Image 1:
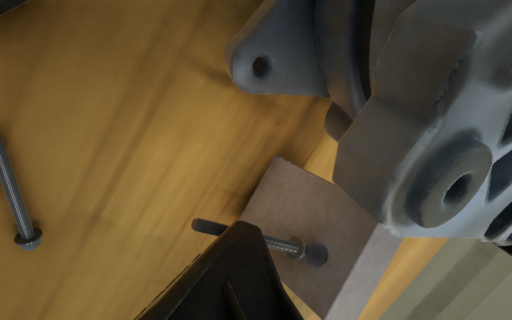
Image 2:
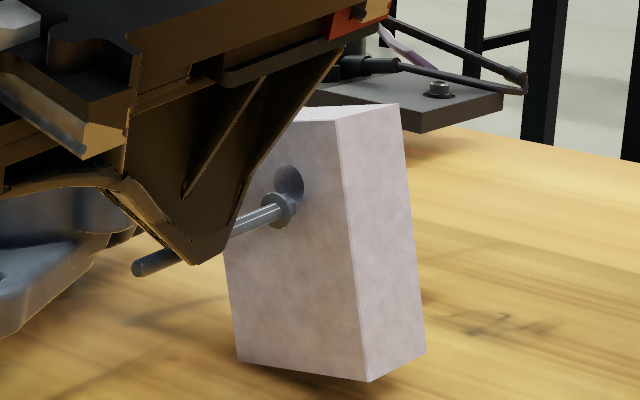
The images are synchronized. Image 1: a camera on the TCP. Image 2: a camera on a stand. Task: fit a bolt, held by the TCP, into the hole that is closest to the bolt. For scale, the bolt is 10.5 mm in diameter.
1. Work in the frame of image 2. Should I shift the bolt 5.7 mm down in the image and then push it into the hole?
Not yet. That move goes the wrong way. Tilt the bolt's back end 4° up in the image and 3° away from the camera, pivoting on its leading end. Shift the bolt 5.7 mm up in the image. Then slide it straight in.
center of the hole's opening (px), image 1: (316, 254)
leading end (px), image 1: (303, 249)
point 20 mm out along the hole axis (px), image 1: (290, 245)
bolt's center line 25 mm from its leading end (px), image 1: (264, 240)
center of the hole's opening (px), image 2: (288, 184)
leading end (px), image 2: (288, 205)
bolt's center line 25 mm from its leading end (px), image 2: (230, 230)
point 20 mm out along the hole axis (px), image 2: (238, 199)
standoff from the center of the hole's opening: 2.9 mm
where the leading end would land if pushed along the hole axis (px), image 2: (295, 203)
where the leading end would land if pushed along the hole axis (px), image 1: (306, 251)
